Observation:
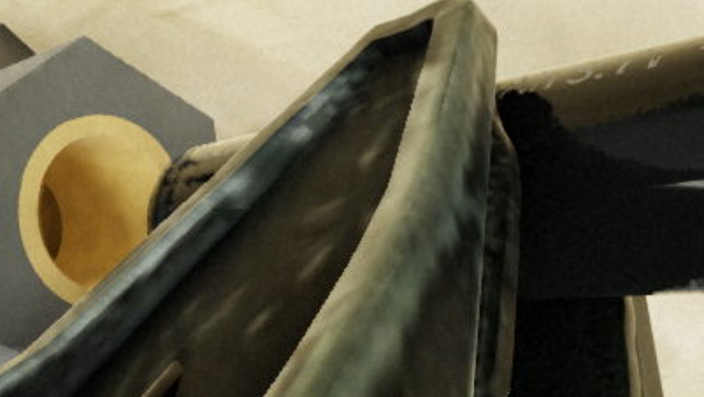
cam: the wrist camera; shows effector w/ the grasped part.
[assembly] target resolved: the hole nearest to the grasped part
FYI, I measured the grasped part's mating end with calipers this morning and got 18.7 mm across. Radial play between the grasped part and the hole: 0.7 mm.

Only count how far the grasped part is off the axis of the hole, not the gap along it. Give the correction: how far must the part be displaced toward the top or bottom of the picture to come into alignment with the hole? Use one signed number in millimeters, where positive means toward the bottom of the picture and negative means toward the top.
-3.2 mm
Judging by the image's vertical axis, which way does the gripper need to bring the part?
Up
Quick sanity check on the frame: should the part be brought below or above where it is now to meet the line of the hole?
Above
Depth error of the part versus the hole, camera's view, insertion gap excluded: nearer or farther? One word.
farther
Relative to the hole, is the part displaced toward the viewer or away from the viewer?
Away from the viewer
